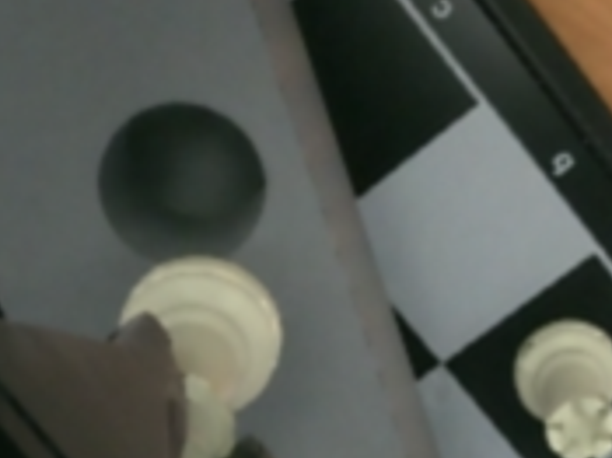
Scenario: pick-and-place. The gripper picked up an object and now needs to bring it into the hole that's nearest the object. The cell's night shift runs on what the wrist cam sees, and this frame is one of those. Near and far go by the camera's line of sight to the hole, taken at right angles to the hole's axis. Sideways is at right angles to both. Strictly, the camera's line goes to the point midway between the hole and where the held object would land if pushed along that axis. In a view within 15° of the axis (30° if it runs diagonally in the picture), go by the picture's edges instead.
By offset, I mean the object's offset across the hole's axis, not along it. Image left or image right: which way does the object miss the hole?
Image right
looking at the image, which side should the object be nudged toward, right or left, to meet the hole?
left
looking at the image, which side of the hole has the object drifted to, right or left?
right
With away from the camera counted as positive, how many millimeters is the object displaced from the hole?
6.9 mm
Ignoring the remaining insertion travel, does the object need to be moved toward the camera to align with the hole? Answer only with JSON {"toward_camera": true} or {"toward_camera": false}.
{"toward_camera": true}
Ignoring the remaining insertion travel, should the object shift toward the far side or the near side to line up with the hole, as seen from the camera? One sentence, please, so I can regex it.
It should shift toward the near side.
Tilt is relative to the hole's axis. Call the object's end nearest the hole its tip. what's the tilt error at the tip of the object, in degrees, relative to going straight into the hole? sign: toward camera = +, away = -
+5°
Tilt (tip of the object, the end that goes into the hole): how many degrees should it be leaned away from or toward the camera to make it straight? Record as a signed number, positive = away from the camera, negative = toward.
5°
